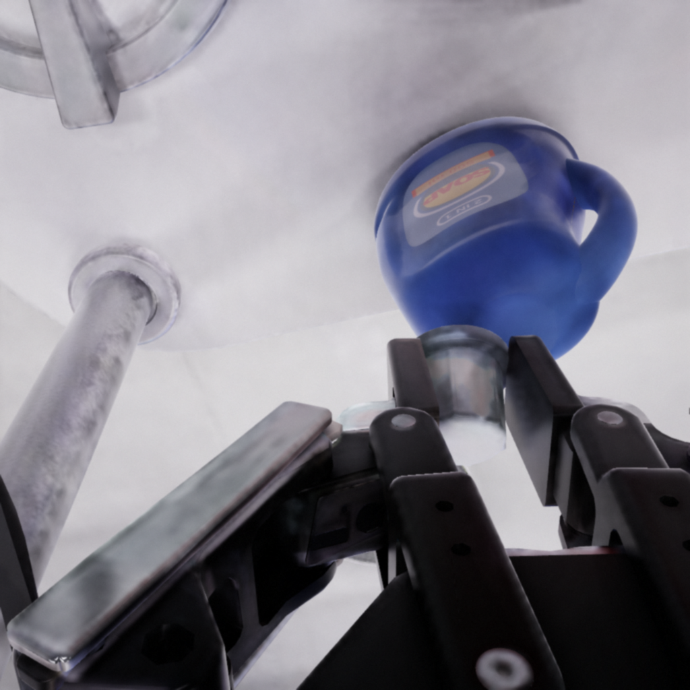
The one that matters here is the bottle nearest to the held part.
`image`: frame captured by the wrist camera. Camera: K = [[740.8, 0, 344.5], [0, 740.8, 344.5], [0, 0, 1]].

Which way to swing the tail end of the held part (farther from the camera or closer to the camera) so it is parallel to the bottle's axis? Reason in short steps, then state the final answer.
If it were straight, the held part would be seen about 34° from end-on
It's seen about 49° from end-on
Its tail end leans 49 - 34 = 15° farther from the camera, so its leading end points closer to the camera
Answer: Closer
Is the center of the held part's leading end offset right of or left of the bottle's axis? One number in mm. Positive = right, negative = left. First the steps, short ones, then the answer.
Leading end at (455, 360), bottle at (516, 332)
Gap along the axis ≈ 12.9 mm
Pushed straight on, it lands at (449, 333)
Its miss has a component of 64.4 px left
Scale that way ≈ 3.98 px/mm
Offset = 64.4 / 3.98 = 16.2 mm
Answer: -16.2
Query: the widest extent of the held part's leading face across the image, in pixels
110 px
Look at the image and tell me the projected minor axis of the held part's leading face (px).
71 px
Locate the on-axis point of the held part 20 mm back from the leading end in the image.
(461, 428)
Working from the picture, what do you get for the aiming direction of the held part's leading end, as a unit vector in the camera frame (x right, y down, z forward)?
[0.04, -0.74, 0.67]
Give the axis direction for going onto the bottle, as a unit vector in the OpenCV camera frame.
[0.00, -0.53, 0.85]
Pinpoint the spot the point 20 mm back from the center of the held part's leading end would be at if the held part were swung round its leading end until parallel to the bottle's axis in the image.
(466, 411)
